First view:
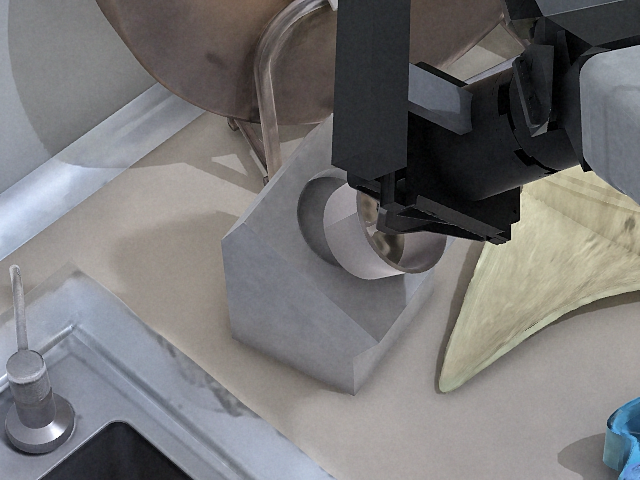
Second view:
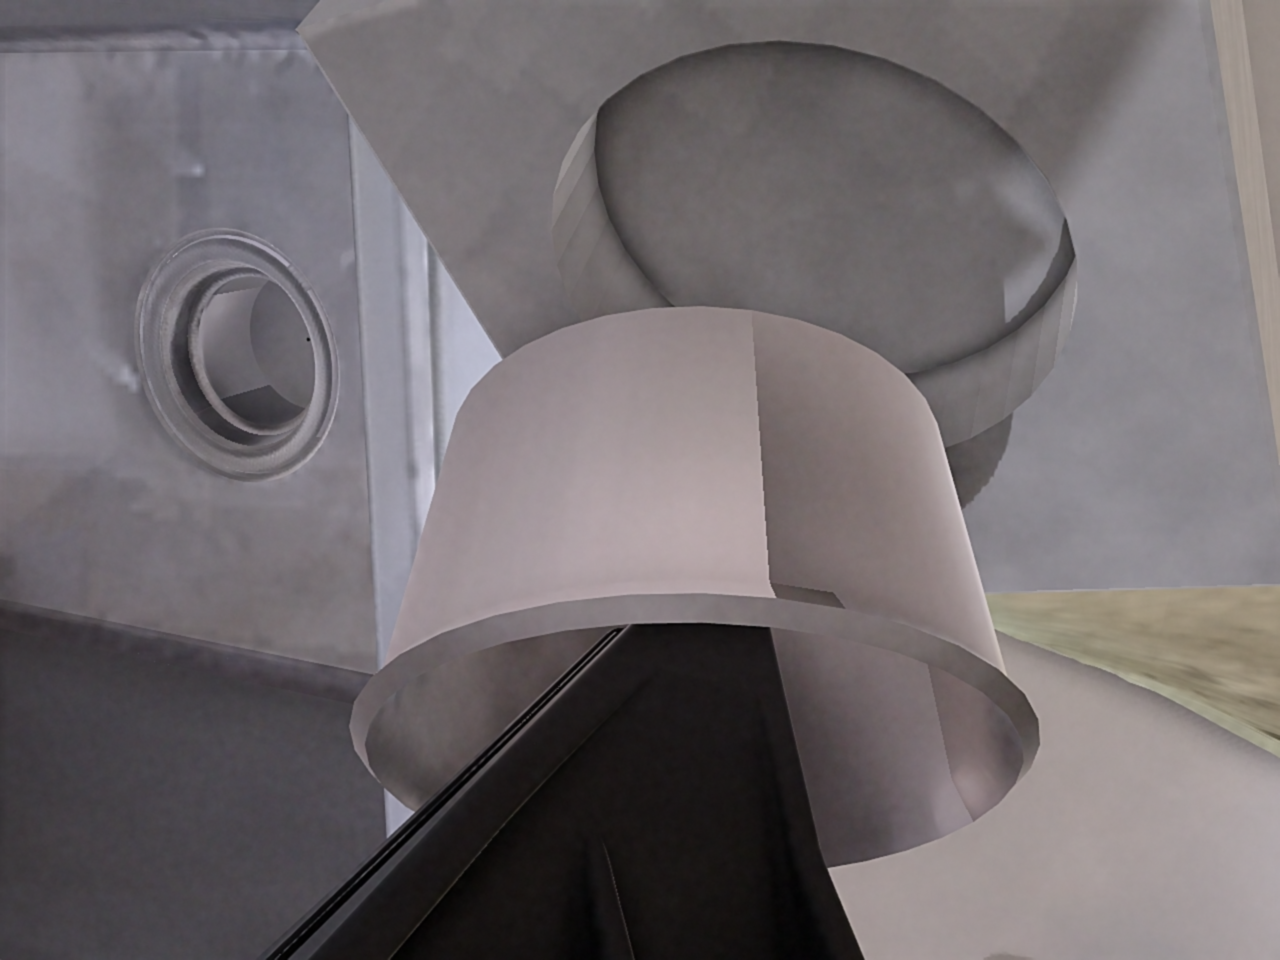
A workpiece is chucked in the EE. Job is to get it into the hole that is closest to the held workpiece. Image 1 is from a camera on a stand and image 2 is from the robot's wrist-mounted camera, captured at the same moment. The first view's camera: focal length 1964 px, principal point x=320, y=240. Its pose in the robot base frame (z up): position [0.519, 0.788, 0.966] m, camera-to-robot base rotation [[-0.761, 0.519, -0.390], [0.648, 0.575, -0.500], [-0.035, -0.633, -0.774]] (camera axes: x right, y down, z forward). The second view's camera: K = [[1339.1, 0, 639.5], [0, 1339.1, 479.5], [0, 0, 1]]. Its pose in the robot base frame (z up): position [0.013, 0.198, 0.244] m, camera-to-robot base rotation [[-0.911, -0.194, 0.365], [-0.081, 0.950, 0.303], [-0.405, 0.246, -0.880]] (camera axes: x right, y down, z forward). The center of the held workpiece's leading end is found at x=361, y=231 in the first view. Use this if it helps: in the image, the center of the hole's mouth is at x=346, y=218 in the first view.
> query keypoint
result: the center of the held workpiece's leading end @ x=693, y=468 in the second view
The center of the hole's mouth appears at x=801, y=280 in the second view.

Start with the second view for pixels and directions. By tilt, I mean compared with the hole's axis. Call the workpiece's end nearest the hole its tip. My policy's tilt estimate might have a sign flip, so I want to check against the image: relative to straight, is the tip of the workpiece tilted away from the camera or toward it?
The tip is tilted toward the camera.
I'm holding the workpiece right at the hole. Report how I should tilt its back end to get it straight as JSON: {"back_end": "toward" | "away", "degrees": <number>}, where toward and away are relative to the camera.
{"back_end": "toward", "degrees": 3.6}
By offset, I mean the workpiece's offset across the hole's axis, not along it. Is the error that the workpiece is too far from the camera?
Yes
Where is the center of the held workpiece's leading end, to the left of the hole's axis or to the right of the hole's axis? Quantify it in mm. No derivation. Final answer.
4.6 mm left
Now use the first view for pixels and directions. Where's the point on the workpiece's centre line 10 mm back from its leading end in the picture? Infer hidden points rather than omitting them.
x=372, y=227
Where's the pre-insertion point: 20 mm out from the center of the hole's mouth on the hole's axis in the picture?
x=360, y=208
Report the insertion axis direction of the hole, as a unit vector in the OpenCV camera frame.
[-0.39, 0.28, 0.87]
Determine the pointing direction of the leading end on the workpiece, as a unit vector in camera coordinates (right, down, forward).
[-0.63, 0.27, 0.73]
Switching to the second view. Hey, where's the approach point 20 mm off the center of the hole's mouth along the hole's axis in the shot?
x=761, y=399
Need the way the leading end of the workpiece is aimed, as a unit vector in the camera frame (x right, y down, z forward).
[0.03, -0.83, 0.56]
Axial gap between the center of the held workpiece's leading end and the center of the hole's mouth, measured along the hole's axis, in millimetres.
20.8 mm
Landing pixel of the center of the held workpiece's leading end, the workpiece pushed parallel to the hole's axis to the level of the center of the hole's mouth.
x=737, y=347
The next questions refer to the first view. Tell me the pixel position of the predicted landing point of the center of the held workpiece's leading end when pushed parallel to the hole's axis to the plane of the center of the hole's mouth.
x=346, y=242
